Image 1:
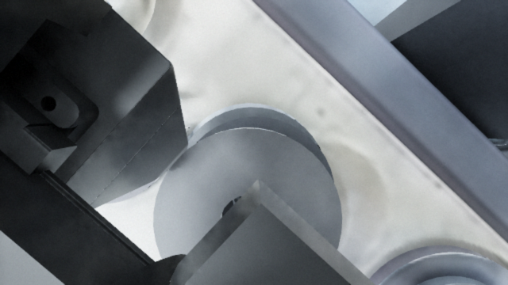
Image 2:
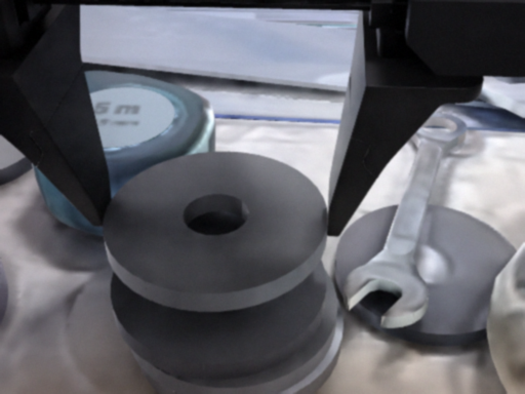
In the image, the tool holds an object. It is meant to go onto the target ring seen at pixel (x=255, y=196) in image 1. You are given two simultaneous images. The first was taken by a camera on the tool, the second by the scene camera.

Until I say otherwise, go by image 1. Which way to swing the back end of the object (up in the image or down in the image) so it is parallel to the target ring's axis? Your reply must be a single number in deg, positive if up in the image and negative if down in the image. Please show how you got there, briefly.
Leading end at (248, 216)
10 mm back along its center line: (247, 224)
If it were straight, that would be at (248, 223)
The difference has a component of 0.6 px down in the image
At about 2.55 px/mm, that's 0.6 / 2.55 = 0.2 mm
Its back end leans asin(0.2 / 10) = 1° that way, so its leading end points up in the image
=> 1
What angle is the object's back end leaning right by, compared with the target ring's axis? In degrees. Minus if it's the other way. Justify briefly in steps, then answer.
Leading end at (248, 216)
10 mm back along its center line: (247, 224)
If it were straight, that would be at (248, 223)
The difference has a component of 0.0 px left
At about 2.6 px/mm, that's 0.0 / 2.6 = 0.0 mm
Its back end leans asin(0.0 / 10) = 0° that way
=> 0
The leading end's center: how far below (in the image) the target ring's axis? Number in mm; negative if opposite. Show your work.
Leading end at (248, 216), target ring at (255, 196)
Gap along the axis ≈ 16.3 mm
Pushed straight on, it lands at (248, 206)
Its miss has a component of 10.3 px down in the image
Scale that way ≈ 2.12 px/mm
Offset = 10.3 / 2.12 = 4.9 mm
=> 4.9
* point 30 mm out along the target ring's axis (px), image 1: (257, 214)
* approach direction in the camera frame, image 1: [-0.01, -0.06, 1.00]
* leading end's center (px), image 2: (217, 231)
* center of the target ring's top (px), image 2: (218, 278)
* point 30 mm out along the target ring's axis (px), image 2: (215, 211)
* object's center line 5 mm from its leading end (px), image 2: (216, 219)
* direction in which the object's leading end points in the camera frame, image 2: [0.02, 0.79, 0.61]
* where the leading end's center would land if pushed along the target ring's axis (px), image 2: (218, 266)
